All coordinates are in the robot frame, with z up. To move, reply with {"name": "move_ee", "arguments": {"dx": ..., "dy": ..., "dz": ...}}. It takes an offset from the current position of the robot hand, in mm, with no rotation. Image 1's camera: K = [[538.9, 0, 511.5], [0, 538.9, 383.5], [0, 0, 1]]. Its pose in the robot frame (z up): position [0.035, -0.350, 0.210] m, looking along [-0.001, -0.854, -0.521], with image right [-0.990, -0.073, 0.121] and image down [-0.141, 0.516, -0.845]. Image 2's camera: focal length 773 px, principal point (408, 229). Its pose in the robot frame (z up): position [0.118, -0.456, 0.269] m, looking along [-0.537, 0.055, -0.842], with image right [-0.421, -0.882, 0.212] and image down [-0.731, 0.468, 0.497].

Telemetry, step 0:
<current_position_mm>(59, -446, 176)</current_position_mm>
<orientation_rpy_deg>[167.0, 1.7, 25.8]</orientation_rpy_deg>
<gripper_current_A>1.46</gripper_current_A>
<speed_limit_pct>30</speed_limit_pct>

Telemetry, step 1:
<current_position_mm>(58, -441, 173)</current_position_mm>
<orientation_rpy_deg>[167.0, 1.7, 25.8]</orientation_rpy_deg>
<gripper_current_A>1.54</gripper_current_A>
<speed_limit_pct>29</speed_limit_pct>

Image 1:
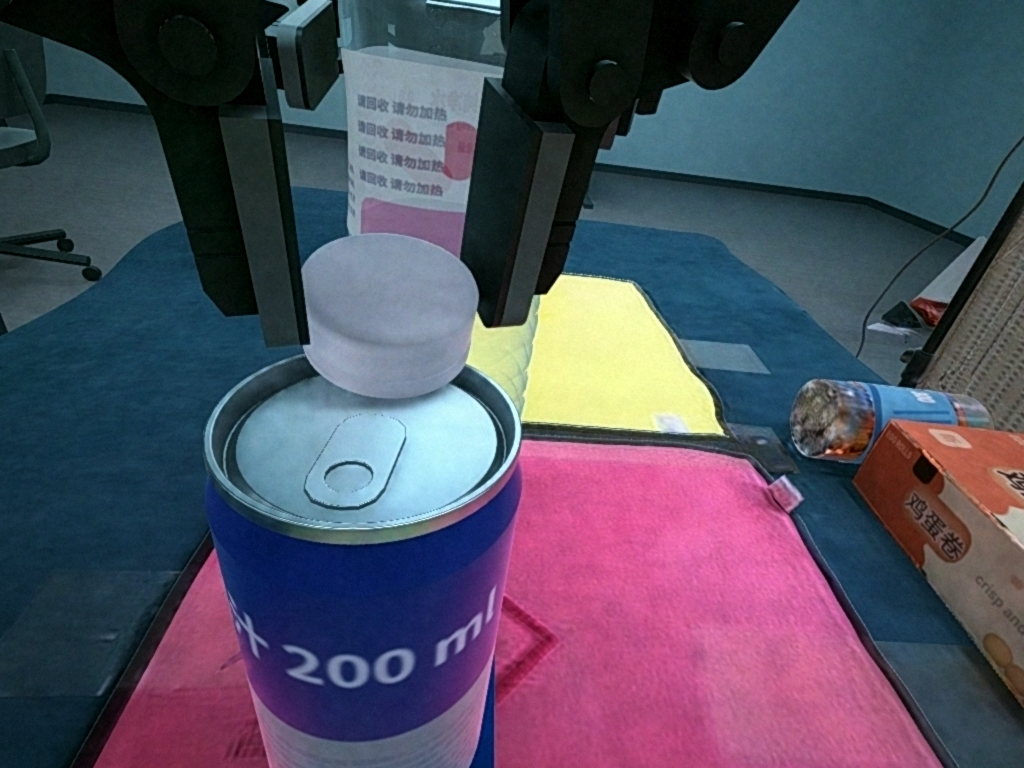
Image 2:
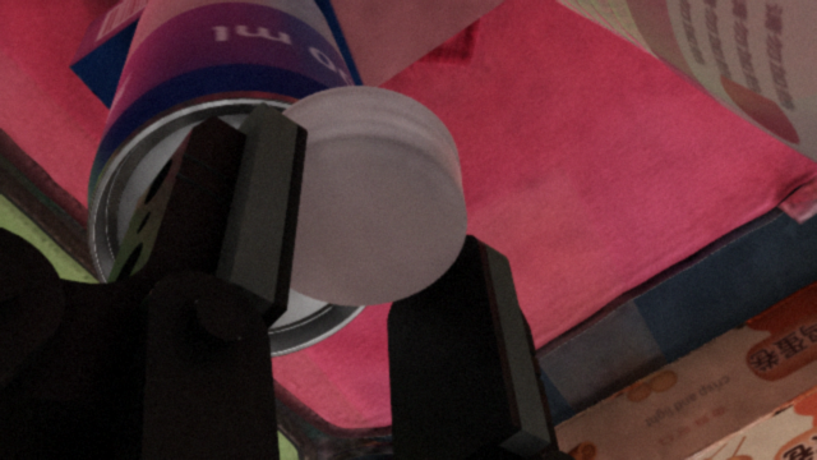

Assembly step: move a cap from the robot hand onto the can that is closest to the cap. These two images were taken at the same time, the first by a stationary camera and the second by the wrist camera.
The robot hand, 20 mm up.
{"name": "move_ee", "arguments": {"dx": 0, "dy": 0, "dz": 20}}

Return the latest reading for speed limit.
29%

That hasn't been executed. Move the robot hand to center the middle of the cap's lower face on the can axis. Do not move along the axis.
{"name": "move_ee", "arguments": {"dx": -3, "dy": 22, "dz": 0}}

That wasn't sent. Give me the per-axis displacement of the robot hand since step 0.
(-1, 5, -3)
